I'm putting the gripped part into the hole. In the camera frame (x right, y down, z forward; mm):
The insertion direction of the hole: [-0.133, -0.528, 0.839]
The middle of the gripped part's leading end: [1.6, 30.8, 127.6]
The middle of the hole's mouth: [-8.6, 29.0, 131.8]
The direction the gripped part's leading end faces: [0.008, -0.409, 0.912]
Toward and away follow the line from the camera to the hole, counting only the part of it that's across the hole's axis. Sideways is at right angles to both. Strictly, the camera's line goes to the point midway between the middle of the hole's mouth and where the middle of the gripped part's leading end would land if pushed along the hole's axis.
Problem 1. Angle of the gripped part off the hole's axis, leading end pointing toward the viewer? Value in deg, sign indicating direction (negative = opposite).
-8.8

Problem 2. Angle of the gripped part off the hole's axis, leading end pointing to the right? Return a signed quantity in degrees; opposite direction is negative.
7.2

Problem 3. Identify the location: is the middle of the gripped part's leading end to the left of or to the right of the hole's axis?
right
